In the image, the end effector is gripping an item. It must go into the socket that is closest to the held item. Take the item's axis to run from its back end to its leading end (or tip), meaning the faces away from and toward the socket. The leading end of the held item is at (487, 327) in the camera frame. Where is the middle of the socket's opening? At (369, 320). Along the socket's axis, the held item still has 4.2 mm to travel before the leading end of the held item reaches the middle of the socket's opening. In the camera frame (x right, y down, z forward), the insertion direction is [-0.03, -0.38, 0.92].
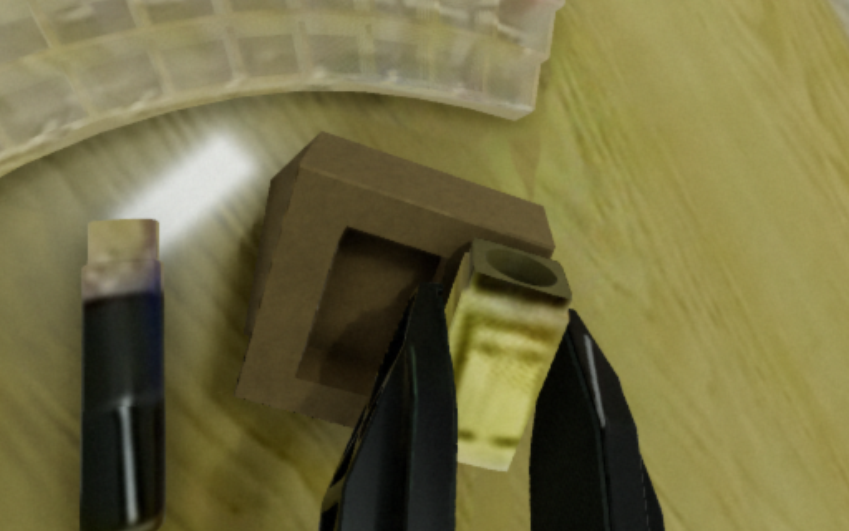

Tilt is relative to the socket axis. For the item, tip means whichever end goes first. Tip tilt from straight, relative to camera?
6° away from the camera.

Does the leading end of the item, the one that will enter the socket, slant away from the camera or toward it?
away

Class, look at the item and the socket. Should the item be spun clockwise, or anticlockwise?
clockwise

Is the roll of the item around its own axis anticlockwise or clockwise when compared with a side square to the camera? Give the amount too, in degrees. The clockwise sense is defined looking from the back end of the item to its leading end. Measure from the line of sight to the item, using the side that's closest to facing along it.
Clockwise, 24°

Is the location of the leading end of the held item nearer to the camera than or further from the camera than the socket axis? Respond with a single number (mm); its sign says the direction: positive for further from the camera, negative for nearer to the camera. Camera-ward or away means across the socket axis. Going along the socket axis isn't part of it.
-3.3

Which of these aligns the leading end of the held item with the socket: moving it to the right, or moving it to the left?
Left

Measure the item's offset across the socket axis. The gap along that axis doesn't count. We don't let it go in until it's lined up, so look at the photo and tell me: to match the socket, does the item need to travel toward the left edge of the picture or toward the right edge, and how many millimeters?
Toward the left edge, 26.8 mm
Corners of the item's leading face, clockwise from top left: (470, 234), (562, 262), (502, 412), (415, 389)
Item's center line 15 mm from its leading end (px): (491, 363)
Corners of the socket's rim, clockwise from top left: (343, 225), (450, 259), (392, 404), (293, 377)
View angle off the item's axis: 28°
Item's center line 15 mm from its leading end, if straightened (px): (489, 369)
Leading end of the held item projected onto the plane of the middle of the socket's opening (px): (486, 317)
